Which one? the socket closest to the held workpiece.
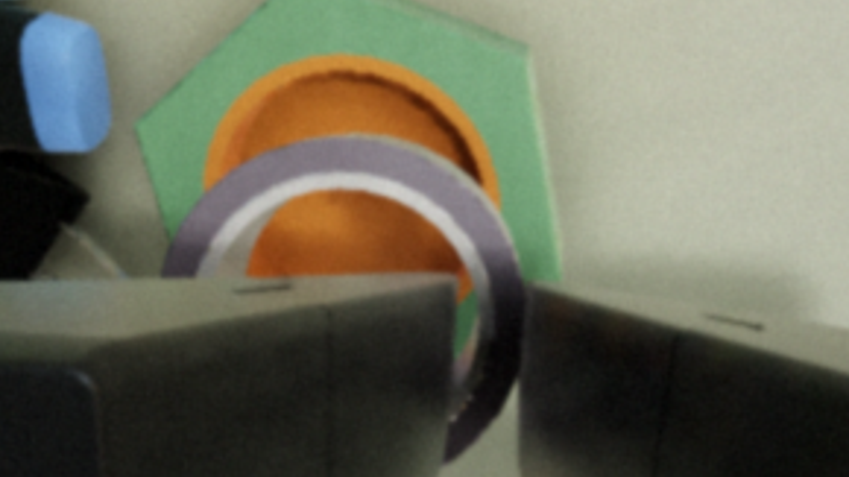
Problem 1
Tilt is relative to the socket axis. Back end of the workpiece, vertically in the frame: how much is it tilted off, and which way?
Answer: 10°, up

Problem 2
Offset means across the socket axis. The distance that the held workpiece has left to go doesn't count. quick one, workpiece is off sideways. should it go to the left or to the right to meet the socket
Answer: to the left

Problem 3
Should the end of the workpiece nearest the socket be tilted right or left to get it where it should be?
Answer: right

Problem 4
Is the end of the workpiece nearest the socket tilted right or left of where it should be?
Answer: left

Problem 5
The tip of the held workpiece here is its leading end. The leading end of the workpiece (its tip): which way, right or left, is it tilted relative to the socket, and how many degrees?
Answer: Left, 5°
